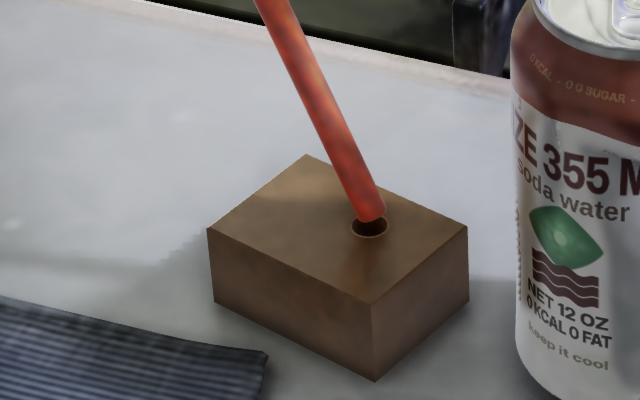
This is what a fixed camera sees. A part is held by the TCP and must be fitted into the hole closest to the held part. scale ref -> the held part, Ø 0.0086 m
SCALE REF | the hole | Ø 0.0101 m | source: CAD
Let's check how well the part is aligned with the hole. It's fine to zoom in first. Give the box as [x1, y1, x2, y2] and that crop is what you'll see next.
[300, 110, 440, 250]
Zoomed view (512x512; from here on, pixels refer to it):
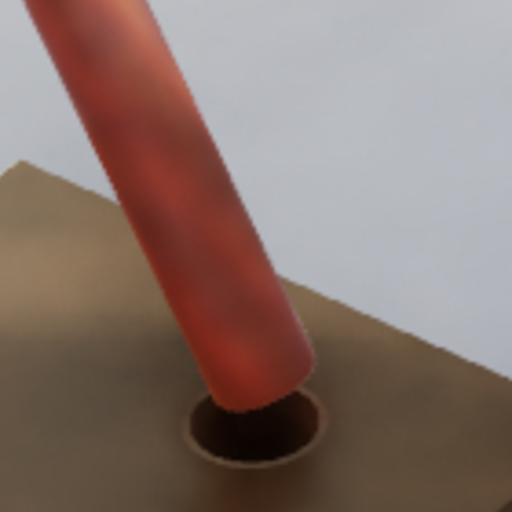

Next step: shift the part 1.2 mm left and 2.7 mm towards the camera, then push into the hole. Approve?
No. Swing the part's tail end 20° right and 13° towards the camera, pivoting on its lower end. Then make that move, and push it straight in.

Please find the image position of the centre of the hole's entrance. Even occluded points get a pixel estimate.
(254, 422)

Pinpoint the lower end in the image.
(267, 382)

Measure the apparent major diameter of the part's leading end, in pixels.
111 px

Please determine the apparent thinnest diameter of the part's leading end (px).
44 px

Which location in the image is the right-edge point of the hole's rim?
(319, 418)

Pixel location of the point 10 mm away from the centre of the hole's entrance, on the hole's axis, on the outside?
(248, 319)

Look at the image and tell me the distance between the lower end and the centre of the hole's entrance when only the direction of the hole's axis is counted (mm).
1.7 mm

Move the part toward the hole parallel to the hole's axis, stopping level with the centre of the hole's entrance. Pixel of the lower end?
(268, 400)

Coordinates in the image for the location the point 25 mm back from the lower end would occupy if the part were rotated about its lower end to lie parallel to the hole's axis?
(252, 121)

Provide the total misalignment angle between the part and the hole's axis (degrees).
24°
